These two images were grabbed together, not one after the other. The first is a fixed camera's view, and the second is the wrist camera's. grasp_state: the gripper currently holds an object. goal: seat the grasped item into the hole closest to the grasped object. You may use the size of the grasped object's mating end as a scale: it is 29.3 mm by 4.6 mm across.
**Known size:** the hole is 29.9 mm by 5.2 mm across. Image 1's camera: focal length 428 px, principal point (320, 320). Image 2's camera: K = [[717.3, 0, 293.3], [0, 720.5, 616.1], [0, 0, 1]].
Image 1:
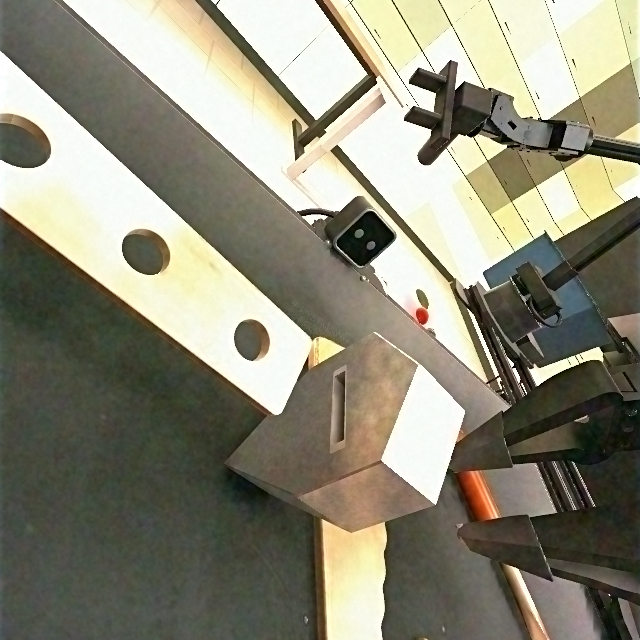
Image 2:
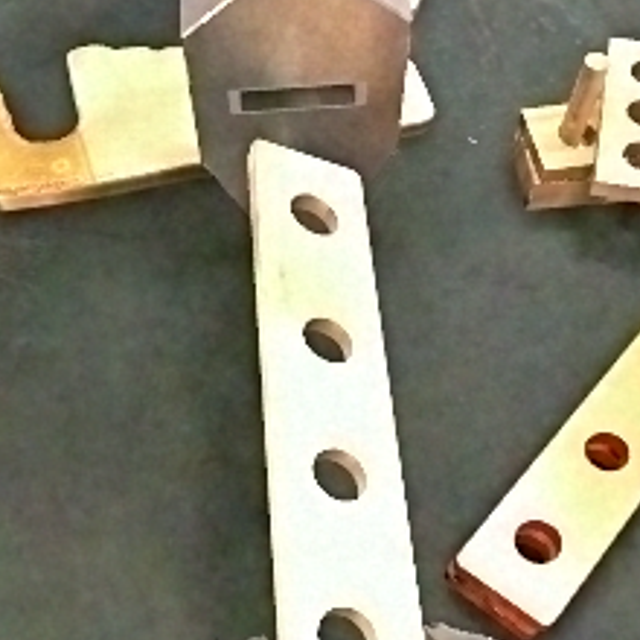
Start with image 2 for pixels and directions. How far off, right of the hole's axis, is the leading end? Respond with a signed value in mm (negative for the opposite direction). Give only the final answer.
0.2

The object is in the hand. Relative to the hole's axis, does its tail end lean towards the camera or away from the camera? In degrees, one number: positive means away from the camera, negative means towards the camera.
0

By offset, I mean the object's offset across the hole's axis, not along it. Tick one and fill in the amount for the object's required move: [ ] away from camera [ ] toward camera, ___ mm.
Toward camera, 3.1 mm

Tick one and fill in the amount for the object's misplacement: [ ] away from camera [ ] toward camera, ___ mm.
Away from camera, 3.1 mm

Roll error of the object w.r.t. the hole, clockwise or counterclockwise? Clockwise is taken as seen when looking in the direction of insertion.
clockwise

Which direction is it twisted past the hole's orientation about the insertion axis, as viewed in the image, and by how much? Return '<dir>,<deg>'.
clockwise,23
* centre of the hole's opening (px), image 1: (338, 405)
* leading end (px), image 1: (293, 378)
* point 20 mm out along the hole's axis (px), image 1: (299, 371)
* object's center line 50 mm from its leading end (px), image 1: (168, 273)
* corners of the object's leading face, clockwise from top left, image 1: (305, 344), (314, 342), (280, 417), (271, 418)
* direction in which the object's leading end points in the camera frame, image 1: [0.64, 0.62, 0.45]
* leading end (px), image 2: (304, 162)
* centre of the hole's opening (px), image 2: (298, 97)
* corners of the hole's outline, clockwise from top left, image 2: (239, 91), (356, 83), (355, 104), (241, 112)
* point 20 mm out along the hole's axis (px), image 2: (302, 153)
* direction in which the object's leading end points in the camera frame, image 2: [-0.07, -0.93, 0.35]
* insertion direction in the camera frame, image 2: [-0.06, -0.94, 0.34]
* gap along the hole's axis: 19.0 mm
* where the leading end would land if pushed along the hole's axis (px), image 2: (299, 109)
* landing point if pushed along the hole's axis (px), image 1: (331, 409)
